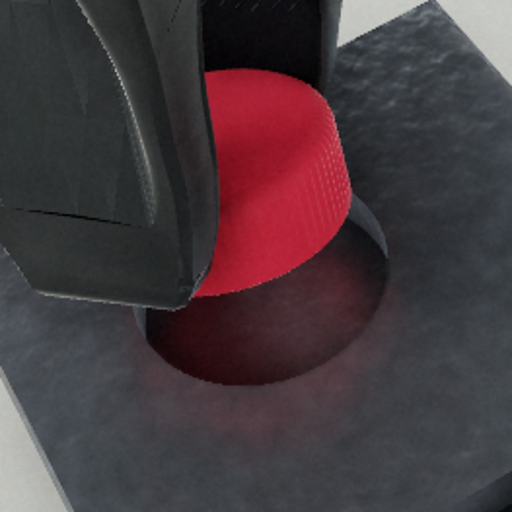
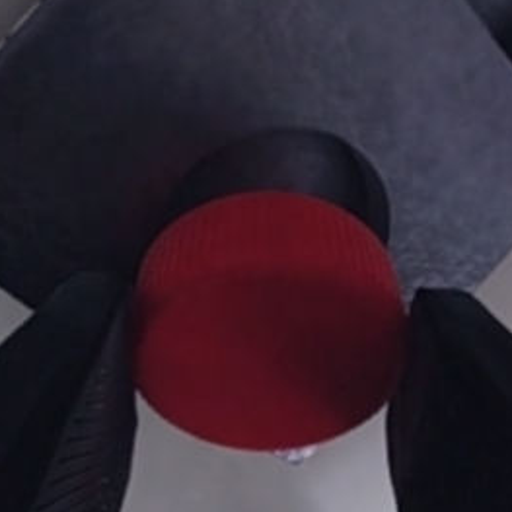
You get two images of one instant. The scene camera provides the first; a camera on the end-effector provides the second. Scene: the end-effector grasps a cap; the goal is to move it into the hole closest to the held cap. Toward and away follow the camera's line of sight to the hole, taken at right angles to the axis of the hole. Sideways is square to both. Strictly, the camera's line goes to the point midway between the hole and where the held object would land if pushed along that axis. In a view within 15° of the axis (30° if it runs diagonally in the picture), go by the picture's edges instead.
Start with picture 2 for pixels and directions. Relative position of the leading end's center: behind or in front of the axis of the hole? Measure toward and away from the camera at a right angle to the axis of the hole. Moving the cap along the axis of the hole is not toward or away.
behind
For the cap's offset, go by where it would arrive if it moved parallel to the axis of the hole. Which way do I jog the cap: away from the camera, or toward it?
toward
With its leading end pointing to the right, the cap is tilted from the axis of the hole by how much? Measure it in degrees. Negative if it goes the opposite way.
17
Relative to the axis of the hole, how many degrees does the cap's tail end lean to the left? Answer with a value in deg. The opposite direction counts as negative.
17
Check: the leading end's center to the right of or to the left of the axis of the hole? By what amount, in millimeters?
4.8 mm left
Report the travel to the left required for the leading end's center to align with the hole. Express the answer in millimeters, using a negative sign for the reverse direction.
-4.8
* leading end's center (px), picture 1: (225, 214)
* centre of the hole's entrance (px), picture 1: (259, 272)
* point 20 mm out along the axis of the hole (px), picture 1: (225, 169)
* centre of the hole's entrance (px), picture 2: (278, 245)
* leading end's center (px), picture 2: (266, 302)
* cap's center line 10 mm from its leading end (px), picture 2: (268, 362)
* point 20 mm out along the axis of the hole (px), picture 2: (341, 333)
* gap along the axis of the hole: 6.2 mm
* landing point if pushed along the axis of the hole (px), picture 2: (252, 277)
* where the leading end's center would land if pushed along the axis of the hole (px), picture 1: (235, 245)
